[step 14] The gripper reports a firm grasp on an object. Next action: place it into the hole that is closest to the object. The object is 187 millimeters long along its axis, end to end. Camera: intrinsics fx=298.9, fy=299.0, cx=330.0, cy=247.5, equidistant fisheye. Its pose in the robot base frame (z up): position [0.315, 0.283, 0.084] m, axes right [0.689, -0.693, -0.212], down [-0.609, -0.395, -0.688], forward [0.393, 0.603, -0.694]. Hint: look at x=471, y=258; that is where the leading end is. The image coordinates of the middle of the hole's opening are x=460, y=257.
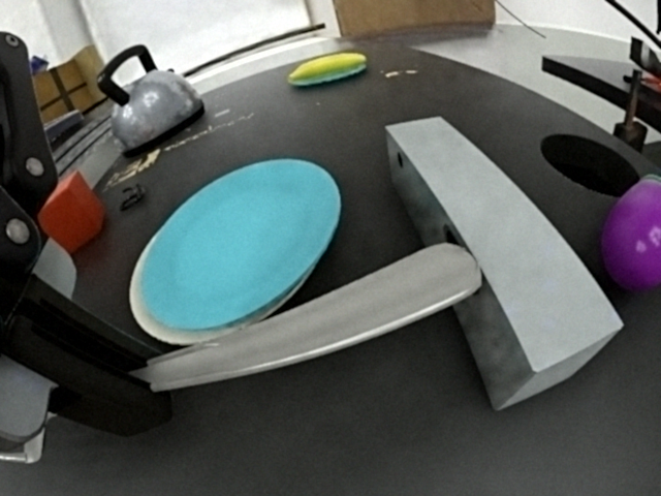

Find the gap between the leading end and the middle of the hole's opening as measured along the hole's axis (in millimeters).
2
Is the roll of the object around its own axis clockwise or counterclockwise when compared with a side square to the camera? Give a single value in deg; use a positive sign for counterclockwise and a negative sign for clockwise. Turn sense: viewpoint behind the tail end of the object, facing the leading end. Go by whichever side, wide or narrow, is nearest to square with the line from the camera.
33
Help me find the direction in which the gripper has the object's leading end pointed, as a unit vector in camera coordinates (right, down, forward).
[0.92, -0.36, 0.13]
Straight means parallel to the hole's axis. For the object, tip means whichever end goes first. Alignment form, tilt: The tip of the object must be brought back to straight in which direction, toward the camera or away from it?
The tip must be brought back 10° toward the camera.
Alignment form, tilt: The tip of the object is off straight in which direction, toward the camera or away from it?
The tip is off straight by 10° away from the camera.
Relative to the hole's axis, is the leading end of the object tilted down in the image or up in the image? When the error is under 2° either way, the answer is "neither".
up
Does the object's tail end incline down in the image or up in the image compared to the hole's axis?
down
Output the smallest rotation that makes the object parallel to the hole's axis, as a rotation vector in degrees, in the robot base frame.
[-1, -2, -13]
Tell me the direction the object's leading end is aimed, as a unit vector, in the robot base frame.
[0.91, -0.42, -0.04]
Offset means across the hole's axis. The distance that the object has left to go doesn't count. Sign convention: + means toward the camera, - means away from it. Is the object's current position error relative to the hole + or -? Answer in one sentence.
The error is +.
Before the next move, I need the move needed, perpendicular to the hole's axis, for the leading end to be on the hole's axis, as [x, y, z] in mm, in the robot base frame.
[5.2, 6.7, -9.6]
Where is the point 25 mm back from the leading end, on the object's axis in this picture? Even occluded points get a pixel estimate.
x=374, y=304
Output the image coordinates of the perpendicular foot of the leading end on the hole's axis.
x=453, y=259
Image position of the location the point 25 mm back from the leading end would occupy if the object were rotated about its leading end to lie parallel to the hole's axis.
x=365, y=285
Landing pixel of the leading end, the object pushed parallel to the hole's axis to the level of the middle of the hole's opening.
x=479, y=255
